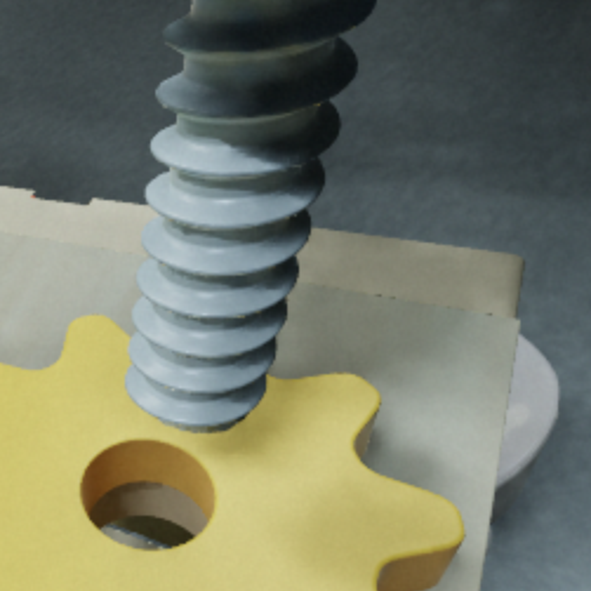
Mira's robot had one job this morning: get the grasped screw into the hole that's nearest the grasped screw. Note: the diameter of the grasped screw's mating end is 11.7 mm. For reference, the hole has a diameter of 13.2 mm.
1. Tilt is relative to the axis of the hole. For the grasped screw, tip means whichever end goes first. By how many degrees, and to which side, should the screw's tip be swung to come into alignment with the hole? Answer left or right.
6 degrees, right

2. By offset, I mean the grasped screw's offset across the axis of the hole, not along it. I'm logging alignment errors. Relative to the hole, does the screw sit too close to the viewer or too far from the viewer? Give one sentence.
It sits too far from the viewer.

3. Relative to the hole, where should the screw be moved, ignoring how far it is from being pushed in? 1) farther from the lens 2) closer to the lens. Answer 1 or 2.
2

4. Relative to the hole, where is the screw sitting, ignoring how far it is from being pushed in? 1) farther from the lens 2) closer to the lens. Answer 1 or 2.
1

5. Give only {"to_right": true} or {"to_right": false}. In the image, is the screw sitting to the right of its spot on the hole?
{"to_right": true}

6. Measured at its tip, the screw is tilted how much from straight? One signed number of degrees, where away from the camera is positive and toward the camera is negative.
-7°

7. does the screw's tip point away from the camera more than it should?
no
